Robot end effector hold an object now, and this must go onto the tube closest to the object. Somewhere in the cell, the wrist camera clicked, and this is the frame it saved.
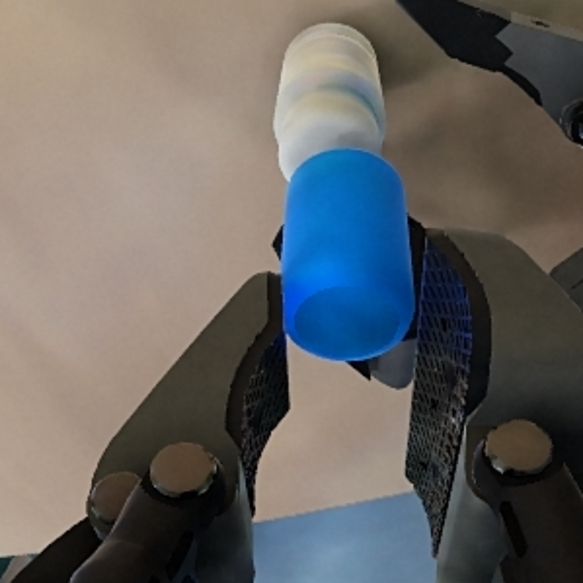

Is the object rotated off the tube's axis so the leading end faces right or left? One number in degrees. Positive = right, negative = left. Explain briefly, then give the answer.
Leading end at (345, 196)
30 mm back along its center line: (346, 298)
If it were straight, that would be at (348, 279)
The difference has a component of 1.9 px left
At about 5.67 px/mm, that's 1.9 / 5.67 = 0.3 mm
Its back end leans asin(0.3 / 30) = 1° that way, so its leading end points right
=> 1

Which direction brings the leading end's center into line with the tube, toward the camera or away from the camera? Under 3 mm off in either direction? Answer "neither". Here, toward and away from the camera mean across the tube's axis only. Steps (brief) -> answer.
Leading end at (345, 196), tube at (330, 158)
Gap along the axis ≈ 5.0 mm
Pushed straight on, it lands at (344, 185)
Its miss has a component of 27.3 px away from the camera
Scale that way ≈ 4.19 px/mm
Offset = 27.3 / 4.19 = 6.5 mm
=> toward

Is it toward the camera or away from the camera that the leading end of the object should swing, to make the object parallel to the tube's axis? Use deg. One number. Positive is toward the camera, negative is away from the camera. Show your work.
Leading end at (345, 196)
30 mm back along its center line: (346, 298)
If it were straight, that would be at (348, 279)
The difference has a component of 20.0 px away from the camera
At about 4.59 px/mm, that's 20.0 / 4.59 = 4.4 mm
Its back end leans asin(4.4 / 30) = 8° that way, so its leading end points toward the camera
=> -8

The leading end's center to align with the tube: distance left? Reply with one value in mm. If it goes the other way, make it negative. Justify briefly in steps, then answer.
Leading end at (345, 196), tube at (330, 158)
Gap along the axis ≈ 5.0 mm
Pushed straight on, it lands at (344, 185)
Its miss has a component of 14.3 px right
Scale that way ≈ 4.72 px/mm
Offset = 14.3 / 4.72 = 3.0 mm
=> 3.0
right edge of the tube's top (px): (382, 157)
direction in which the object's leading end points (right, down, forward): [0.01, -0.69, 0.72]
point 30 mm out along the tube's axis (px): (330, 233)
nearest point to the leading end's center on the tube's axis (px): (330, 168)
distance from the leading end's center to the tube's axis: 7.2 mm
